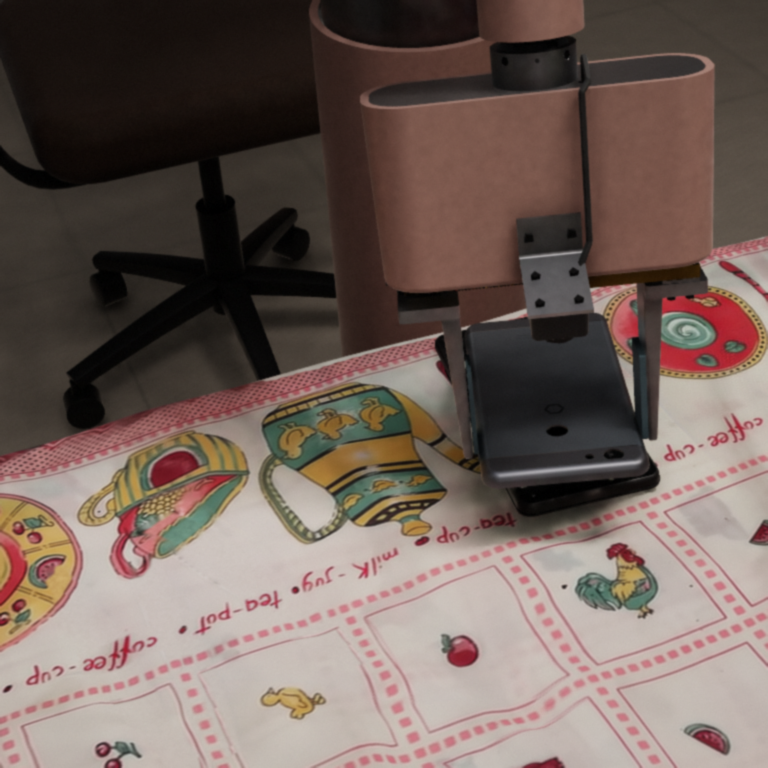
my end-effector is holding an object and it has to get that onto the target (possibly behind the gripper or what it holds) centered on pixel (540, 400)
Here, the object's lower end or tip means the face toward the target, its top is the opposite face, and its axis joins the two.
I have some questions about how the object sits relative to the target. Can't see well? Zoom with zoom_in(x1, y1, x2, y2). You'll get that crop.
zoom_in(338, 170, 768, 600)
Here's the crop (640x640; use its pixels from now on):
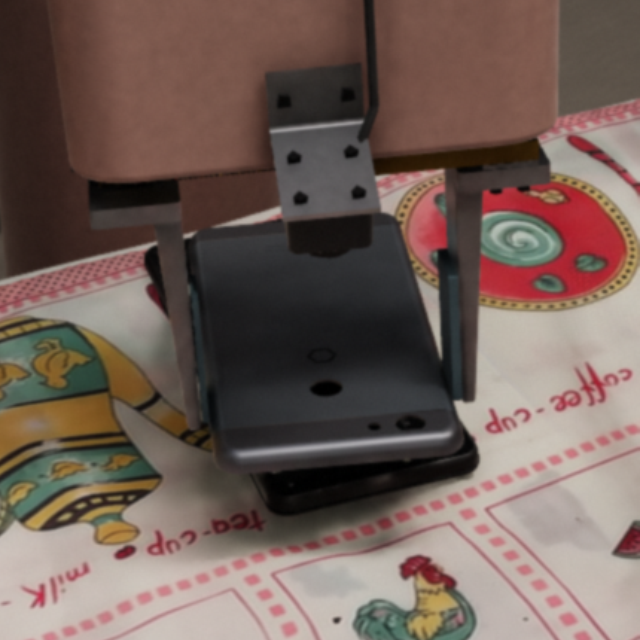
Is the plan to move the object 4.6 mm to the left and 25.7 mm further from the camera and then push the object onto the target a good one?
Not yet. Tilt the object's top 3° to the right and 8° nearer to the camera, pivoting on its lower end. Turn it 14° anticlockwise, as seen from its top. Then make that move, and guide it straight on.
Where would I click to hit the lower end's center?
[314, 338]
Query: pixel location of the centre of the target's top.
[300, 342]
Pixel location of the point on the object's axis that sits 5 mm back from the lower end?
[313, 325]
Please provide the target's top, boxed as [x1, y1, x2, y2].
[139, 206, 485, 503]
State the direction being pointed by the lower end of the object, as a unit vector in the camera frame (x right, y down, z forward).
[0.10, 0.86, 0.50]
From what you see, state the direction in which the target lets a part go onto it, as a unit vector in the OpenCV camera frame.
[0.06, 0.79, 0.62]
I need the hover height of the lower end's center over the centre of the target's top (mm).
22.6 mm
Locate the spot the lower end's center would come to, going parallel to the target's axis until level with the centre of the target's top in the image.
[313, 390]
